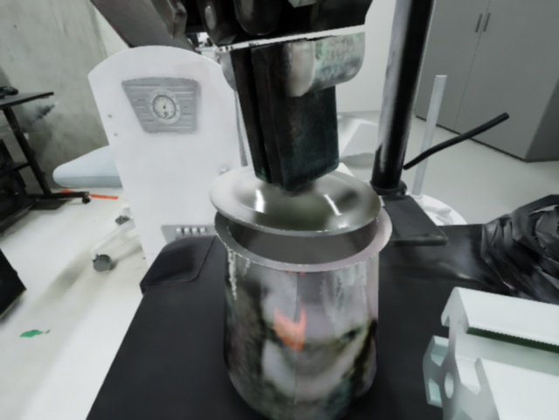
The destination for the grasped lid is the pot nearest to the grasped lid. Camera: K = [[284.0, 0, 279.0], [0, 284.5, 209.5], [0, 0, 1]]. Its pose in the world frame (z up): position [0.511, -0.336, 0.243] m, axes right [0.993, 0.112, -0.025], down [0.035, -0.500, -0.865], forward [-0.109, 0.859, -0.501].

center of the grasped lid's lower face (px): (293, 192)
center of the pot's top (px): (301, 212)
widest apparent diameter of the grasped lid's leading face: 171 px
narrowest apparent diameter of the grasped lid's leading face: 69 px
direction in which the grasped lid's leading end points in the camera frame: [-0.05, 0.89, 0.45]
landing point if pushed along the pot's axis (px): (293, 202)

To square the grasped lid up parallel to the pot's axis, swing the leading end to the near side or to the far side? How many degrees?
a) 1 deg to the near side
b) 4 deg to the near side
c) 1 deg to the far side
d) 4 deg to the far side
d

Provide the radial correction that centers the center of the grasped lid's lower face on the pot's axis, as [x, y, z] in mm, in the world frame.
[2.8, -6.4, 0.0]

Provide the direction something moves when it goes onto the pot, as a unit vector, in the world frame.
[0.00, 0.00, -1.00]

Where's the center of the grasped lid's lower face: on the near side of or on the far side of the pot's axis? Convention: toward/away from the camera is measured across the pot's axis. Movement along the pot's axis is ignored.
far side

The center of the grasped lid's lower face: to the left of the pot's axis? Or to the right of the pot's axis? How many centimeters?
0.25 cm left

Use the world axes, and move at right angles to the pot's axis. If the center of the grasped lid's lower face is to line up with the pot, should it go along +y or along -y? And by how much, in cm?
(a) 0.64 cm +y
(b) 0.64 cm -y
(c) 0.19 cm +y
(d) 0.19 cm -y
b

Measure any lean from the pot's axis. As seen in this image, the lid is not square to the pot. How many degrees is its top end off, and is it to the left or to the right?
4 degrees, to the right
